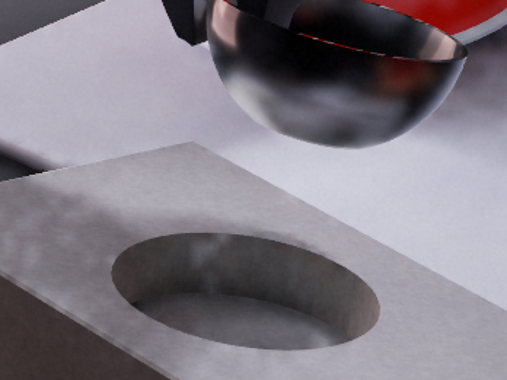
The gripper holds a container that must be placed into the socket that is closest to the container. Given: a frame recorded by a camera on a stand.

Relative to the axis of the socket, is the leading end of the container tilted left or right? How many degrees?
6° left
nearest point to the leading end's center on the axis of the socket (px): (268, 149)
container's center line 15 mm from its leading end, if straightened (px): (320, 56)
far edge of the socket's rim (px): (255, 236)
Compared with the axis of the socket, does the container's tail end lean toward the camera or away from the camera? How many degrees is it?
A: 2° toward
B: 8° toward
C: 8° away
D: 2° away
C
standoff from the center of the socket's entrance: 29.5 mm
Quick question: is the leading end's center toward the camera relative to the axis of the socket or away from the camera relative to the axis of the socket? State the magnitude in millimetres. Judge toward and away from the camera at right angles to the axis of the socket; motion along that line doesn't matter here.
14.6 mm away
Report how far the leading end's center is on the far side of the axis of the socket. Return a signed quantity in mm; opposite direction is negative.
+14.6
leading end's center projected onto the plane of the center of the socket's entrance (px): (285, 265)
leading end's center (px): (308, 127)
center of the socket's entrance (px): (245, 289)
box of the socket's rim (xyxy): [112, 232, 380, 349]
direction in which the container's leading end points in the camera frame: [-0.24, 0.93, 0.26]
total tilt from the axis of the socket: 10°
